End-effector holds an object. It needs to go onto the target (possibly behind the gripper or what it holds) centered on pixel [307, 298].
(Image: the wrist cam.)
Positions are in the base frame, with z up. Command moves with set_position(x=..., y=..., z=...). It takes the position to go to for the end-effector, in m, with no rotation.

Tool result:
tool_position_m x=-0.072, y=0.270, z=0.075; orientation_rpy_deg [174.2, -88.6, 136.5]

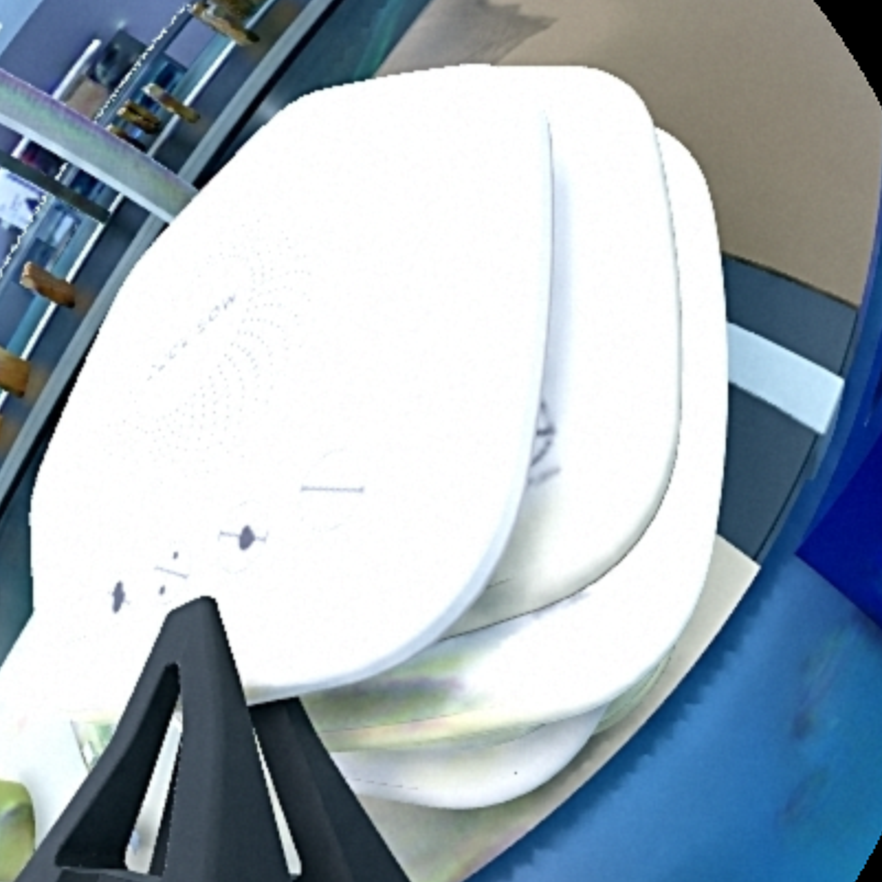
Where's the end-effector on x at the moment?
-0.072 m
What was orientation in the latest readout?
[174.2, -88.6, 136.5]
